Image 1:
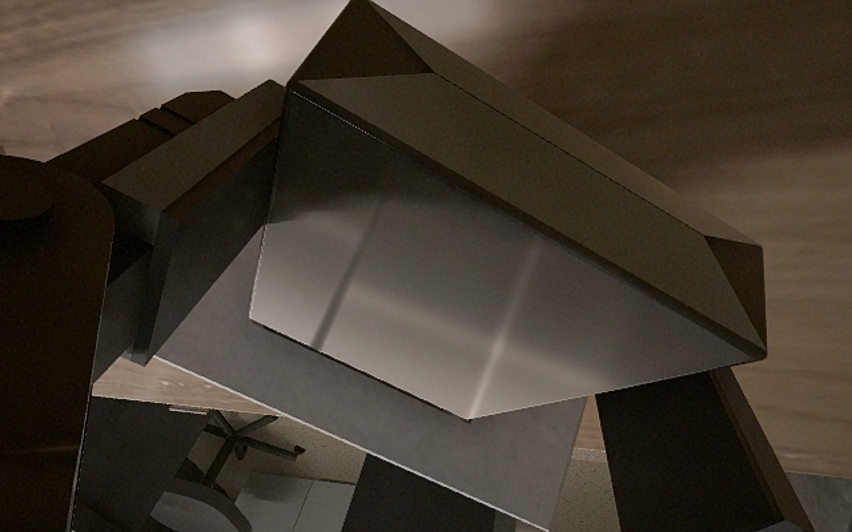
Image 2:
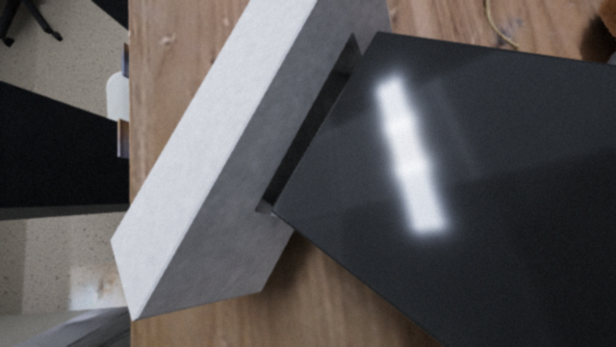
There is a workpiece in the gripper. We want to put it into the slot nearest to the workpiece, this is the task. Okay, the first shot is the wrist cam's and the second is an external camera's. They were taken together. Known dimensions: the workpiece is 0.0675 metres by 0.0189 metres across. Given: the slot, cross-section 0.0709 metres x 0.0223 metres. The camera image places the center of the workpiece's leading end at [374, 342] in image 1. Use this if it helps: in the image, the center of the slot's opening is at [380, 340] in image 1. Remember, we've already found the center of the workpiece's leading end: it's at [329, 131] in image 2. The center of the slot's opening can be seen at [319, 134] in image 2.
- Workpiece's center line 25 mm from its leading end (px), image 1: [403, 318]
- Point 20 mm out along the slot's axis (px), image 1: [393, 331]
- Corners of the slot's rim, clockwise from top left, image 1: [288, 255], [495, 356], [470, 424], [250, 322]
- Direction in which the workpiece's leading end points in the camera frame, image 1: [-0.37, 0.37, 0.85]
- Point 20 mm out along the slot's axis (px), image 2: [365, 149]
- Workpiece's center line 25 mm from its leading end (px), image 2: [396, 160]
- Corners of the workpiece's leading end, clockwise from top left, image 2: [374, 29], [378, 69], [293, 212], [267, 208]
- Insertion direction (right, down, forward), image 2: [-0.72, -0.36, 0.59]
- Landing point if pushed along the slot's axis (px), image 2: [319, 127]
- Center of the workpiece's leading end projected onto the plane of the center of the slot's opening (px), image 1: [371, 343]
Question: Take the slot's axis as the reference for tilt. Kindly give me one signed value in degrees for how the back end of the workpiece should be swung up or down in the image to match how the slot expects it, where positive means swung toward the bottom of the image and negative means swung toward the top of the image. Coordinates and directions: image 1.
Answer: +7°
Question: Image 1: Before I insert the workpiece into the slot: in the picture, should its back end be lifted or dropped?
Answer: Dropped
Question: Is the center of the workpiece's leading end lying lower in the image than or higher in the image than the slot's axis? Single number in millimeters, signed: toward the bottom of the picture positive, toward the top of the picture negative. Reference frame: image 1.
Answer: +1.1
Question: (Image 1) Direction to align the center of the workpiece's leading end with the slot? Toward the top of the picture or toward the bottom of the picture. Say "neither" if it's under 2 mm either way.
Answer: neither
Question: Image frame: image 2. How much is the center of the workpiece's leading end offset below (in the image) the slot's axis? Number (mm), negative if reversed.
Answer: -2.3
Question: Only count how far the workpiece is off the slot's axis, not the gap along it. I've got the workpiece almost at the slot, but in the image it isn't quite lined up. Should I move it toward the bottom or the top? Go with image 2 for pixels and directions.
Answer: bottom
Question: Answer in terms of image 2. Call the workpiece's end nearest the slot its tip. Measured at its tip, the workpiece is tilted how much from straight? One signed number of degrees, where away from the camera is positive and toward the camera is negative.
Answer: -8°
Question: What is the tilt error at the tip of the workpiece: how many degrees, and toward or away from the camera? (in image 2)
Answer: 8° toward the camera
